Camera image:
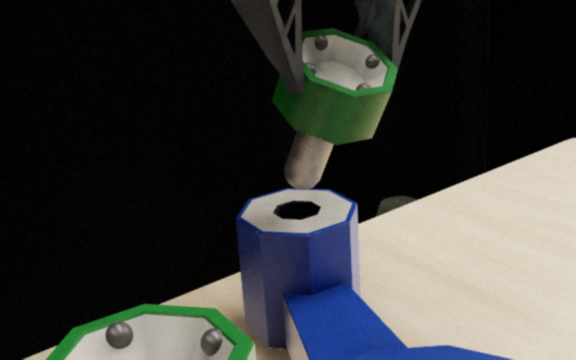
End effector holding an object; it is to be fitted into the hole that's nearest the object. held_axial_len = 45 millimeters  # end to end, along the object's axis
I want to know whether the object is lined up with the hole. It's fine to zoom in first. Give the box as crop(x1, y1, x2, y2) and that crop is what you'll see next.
crop(170, 0, 430, 260)
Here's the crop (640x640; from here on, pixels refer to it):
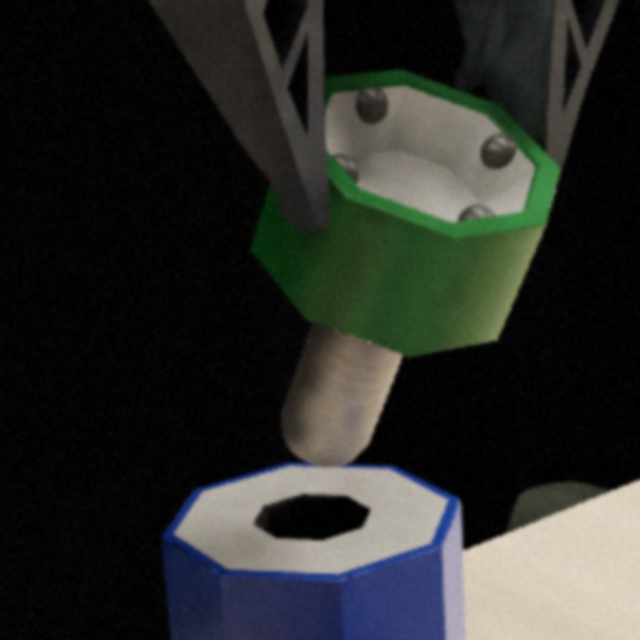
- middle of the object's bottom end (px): [319, 442]
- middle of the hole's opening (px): [312, 516]
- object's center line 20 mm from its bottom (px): [364, 320]
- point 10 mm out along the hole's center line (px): [307, 443]
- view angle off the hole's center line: 66 degrees
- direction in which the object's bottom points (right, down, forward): [-0.26, 0.72, 0.64]
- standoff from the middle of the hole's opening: 10.8 mm
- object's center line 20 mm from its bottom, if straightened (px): [310, 289]
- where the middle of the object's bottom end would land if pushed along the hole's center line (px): [324, 520]
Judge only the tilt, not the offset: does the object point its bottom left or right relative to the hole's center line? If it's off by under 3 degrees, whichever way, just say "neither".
left
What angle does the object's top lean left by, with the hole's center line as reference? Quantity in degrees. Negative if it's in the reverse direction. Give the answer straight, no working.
-18
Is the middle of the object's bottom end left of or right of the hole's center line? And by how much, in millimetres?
1.5 mm right
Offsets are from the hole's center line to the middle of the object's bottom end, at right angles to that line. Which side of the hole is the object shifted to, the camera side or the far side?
The camera side, 1.7 mm.
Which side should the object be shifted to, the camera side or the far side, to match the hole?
The far side, 1.7 mm.
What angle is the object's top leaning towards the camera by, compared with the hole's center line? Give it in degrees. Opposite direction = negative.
+21
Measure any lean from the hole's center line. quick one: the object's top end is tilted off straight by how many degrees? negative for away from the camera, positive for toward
+21°
